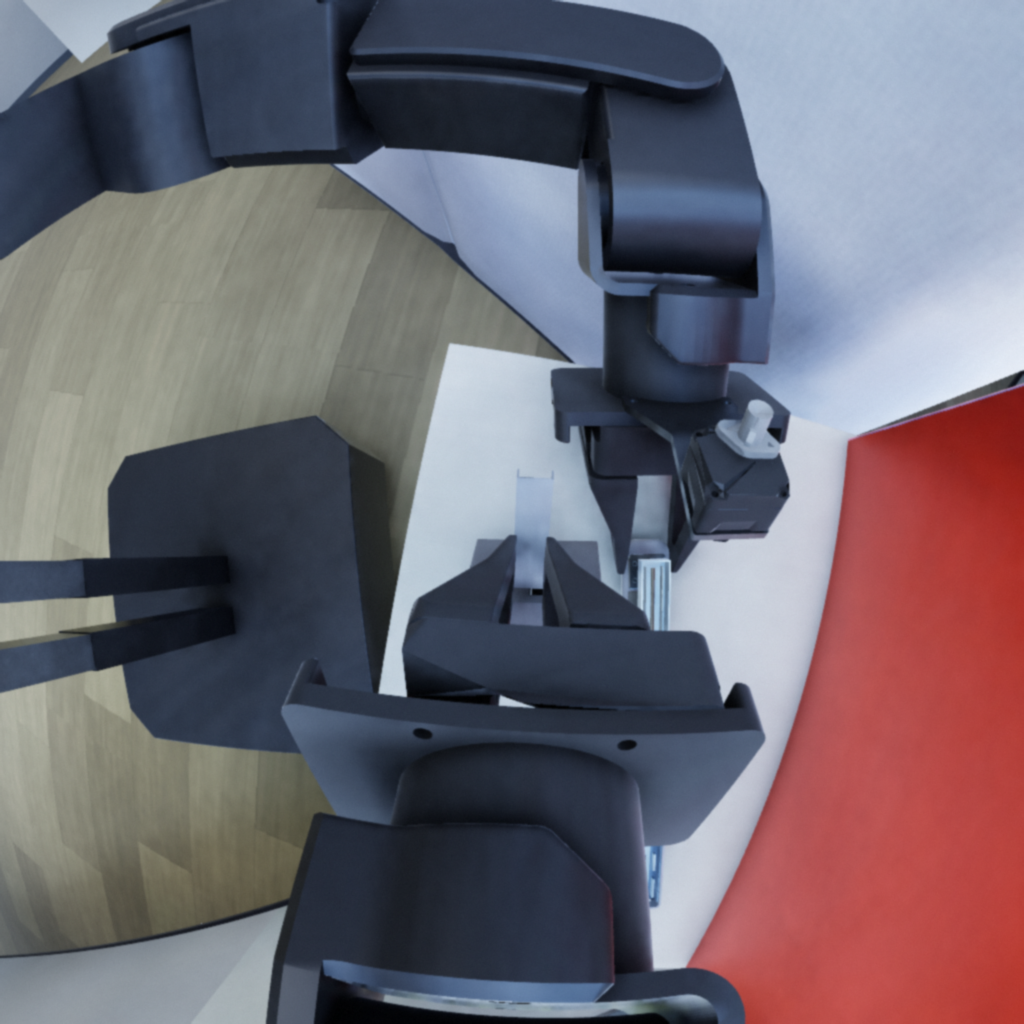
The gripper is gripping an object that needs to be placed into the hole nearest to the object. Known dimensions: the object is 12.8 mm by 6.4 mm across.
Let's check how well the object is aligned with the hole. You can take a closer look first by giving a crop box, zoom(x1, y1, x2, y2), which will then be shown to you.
zoom(430, 440, 610, 620)
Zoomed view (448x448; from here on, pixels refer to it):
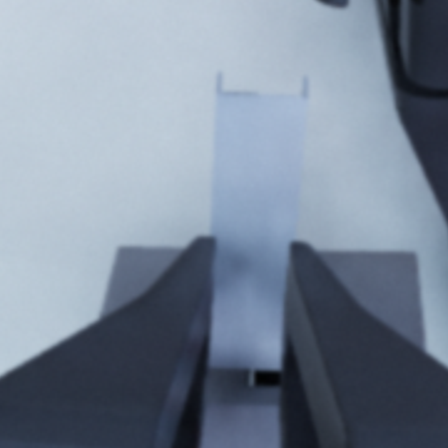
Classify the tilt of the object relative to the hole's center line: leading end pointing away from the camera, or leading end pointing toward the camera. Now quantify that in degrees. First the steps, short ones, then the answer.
Leading end at (244, 355)
50 mm back along its center line: (262, 90)
If it were straight, that would be at (240, 76)
The difference has a component of 12.1 px toward the camera
At about 2.94 px/mm, that's 12.1 / 2.94 = 4.1 mm
Its rear end leans asin(4.1 / 50) = 5° that way, so its leading end points away from the camera
Answer: 5 degrees away
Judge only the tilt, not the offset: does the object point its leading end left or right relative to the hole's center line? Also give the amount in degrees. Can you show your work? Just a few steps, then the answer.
Leading end at (244, 355)
50 mm back along its center line: (262, 90)
If it were straight, that would be at (240, 76)
The difference has a component of 21.7 px right
At about 7.03 px/mm, that's 21.7 / 7.03 = 3.1 mm
Its rear end leans asin(3.1 / 50) = 4° that way, so its leading end points left
Answer: 4 degrees left
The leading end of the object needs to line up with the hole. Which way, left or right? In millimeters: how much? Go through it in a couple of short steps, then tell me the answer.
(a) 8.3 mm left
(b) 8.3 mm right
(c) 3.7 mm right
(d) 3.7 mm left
Leading end at (244, 355), hole at (294, 371)
Gap along the axis ≈ 2.9 mm
Pushed straight in, it lands at (244, 369)
Its miss has a component of 50.1 px left
Scale that way ≈ 6.06 px/mm
Offset = 50.1 / 6.06 = 8.3 mm
Answer: b
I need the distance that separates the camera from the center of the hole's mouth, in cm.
20.8 cm
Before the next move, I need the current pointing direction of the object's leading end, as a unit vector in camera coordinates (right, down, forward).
[-0.03, 0.83, 0.56]
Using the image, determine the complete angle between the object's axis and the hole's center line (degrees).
6
